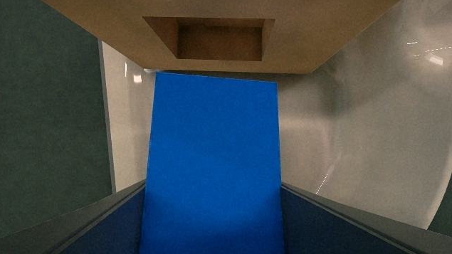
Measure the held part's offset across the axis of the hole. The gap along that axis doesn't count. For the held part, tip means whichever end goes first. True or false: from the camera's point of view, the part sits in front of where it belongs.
False

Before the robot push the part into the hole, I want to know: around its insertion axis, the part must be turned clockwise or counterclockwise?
Counterclockwise

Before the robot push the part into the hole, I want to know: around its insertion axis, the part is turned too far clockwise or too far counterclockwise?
Too far clockwise

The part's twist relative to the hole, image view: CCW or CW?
CW

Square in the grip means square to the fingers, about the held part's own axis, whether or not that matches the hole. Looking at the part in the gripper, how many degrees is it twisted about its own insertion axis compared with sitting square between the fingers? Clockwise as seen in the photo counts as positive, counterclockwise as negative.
3°

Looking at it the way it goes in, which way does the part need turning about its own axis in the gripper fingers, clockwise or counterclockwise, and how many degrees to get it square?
3° counterclockwise

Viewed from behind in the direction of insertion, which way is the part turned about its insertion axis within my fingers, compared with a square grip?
Clockwise

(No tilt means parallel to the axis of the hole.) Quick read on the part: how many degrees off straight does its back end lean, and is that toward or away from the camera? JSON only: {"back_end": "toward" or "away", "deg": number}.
{"back_end": "toward", "deg": 12}
